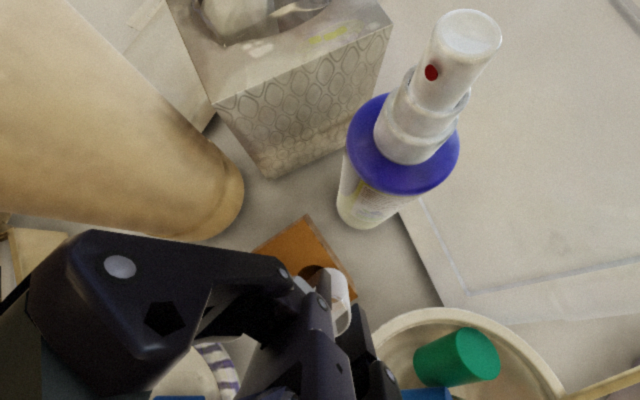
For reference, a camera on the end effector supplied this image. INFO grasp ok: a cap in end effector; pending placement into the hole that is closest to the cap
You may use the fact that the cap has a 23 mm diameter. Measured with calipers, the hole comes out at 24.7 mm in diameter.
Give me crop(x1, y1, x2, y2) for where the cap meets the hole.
crop(280, 190, 420, 330)
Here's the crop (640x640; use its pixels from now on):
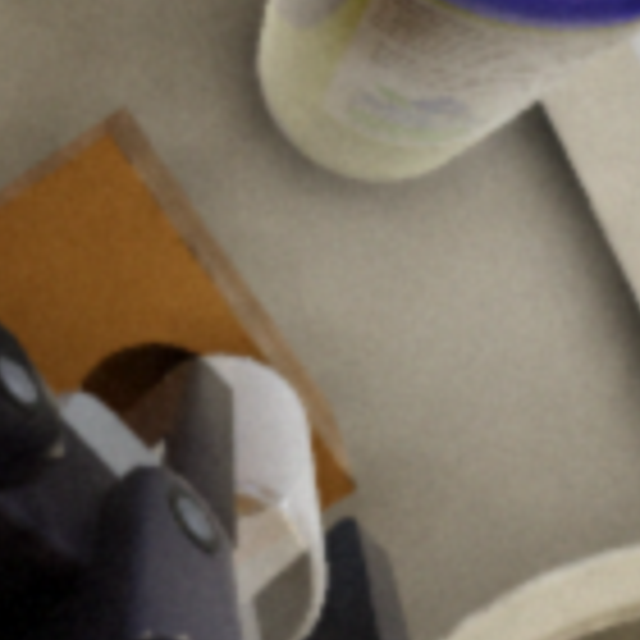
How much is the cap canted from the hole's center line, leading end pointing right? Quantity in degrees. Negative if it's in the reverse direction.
2
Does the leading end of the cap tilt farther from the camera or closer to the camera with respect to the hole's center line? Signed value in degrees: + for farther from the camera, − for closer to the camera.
1
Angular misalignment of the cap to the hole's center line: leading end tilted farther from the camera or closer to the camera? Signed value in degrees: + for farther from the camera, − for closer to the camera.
1
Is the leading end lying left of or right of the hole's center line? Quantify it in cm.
0.94 cm right
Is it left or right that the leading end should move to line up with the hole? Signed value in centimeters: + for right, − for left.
-0.94
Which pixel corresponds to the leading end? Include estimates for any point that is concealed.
(224, 437)
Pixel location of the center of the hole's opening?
(155, 430)
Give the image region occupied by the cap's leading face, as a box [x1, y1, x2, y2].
[140, 354, 308, 519]
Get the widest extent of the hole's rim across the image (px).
179
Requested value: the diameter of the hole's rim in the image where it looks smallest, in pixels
172
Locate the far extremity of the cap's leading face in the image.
(223, 520)
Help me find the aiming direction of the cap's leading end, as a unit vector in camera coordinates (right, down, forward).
[0.04, -0.05, 1.00]
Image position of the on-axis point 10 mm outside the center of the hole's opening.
(153, 463)
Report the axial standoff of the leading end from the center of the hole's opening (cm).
0.22
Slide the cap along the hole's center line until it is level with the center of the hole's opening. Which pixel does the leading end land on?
(223, 430)
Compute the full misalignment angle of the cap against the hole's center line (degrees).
2
